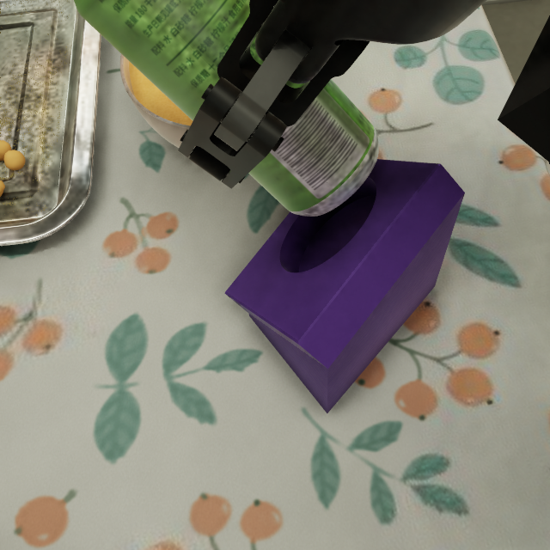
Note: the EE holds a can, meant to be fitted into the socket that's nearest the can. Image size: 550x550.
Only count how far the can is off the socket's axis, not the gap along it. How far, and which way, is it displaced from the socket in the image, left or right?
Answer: 19.6 mm right
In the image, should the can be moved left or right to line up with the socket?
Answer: Left
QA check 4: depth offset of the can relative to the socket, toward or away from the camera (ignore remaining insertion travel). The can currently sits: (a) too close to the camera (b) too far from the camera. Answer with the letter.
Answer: b
